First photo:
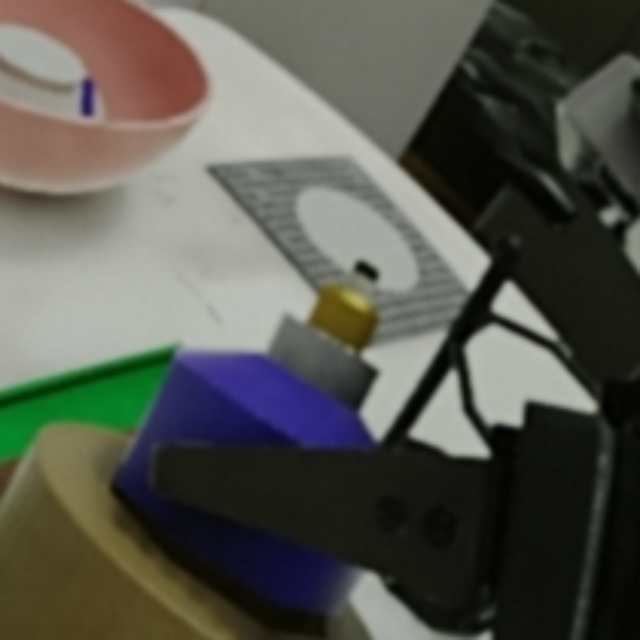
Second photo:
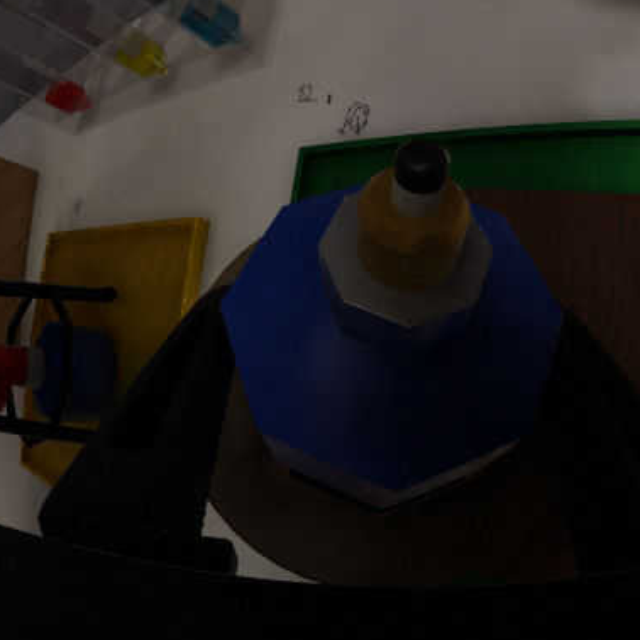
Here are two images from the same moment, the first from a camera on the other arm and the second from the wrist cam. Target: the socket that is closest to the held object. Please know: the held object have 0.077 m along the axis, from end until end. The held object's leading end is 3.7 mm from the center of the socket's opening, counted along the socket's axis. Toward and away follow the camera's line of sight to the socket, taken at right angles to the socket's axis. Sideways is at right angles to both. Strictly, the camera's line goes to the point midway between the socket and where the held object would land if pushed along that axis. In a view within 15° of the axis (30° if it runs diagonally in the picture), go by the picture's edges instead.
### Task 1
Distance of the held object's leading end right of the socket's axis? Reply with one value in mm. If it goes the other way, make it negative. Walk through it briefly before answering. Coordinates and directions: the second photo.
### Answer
Leading end at [384, 370], socket at [383, 377]
Gap along the axis ≈ 3.7 mm
Pushed straight in, it lands at [383, 374]
Its miss has a component of 0.1 px right
Scale that way ≈ 3.88 px/mm
Offset = 0.1 / 3.88 = 0.0 mm
Answer: 0.0

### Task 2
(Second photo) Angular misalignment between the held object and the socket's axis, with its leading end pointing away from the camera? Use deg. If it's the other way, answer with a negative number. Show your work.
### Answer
Leading end at [384, 370]
50 mm back along its center line: [404, 266]
If it were straight, that would be at [399, 285]
The difference has a component of 19.9 px farther from the camera
At about 5.44 px/mm, that's 19.9 / 5.44 = 3.7 mm
Its back end leans asin(3.7 / 50) = 4° that way, so its leading end points closer to the camera
Answer: -4

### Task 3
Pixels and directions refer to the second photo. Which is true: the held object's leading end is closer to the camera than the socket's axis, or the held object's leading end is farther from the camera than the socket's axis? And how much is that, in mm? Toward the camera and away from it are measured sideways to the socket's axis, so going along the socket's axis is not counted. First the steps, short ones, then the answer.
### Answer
The second photo: leading end at [384, 370], socket at [383, 377]
The first photo: leading end at [229, 532], socket at [223, 545]
Let g be the gap along the axis, d the offset away from the second photo's camera, and s the offset to the right in the second photo
s ≈ 0.0 mm
In the second photo it looks 1.6 mm out along the axis: 0.27 g + 0.96 d = 1.6
In the first photo it looks 3.6 mm out along the axis: 0.96 g + 0.11 d + 0.27 s = 3.6
Solving: g = 3.7 mm, d = 0.6 mm
Answer: farther, 0.6 mm
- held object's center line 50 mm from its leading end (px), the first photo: [322, 360]
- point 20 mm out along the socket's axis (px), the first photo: [265, 482]
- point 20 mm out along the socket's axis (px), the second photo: [387, 353]
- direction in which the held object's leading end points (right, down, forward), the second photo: [-0.02, 0.51, 0.86]
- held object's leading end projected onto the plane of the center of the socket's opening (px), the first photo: [221, 543]

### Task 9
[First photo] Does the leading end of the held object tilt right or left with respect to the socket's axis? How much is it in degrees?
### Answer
right, 4°

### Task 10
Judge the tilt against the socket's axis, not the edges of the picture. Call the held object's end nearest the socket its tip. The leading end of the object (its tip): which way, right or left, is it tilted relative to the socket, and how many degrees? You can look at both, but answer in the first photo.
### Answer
Right, 4°
